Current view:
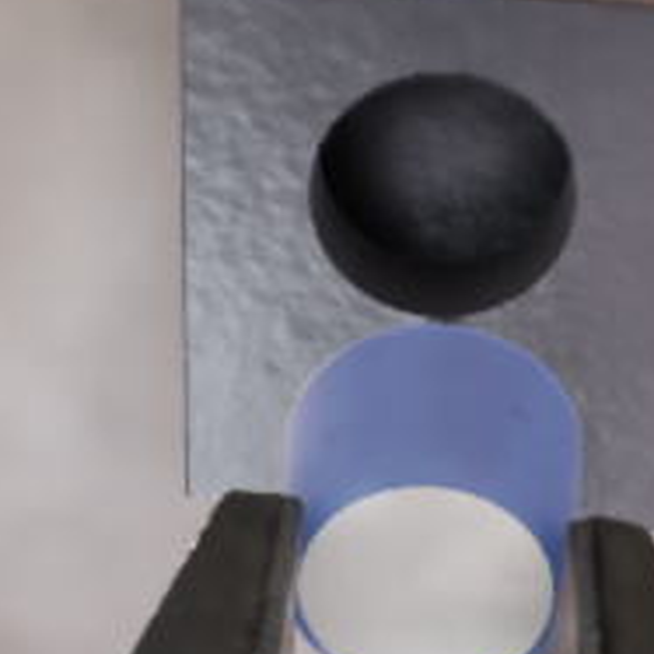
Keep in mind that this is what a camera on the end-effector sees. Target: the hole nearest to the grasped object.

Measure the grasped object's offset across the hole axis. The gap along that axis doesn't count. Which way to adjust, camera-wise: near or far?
Near.
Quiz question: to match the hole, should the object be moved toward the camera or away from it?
Toward it
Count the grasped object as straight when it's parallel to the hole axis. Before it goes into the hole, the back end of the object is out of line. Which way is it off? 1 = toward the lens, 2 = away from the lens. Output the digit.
1
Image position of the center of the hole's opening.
[442, 200]
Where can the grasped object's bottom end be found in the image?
[433, 452]
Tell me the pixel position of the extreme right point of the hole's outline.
[576, 205]
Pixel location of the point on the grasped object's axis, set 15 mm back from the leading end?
[425, 588]
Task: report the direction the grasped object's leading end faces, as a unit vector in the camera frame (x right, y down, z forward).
[0.04, -0.56, 0.83]
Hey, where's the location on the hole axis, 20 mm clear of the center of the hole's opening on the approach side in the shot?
[437, 332]
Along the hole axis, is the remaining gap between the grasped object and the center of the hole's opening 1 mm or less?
No
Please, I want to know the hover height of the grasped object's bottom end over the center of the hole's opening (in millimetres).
27.1 mm
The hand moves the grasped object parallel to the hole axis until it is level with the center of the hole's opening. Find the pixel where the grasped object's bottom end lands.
[440, 258]
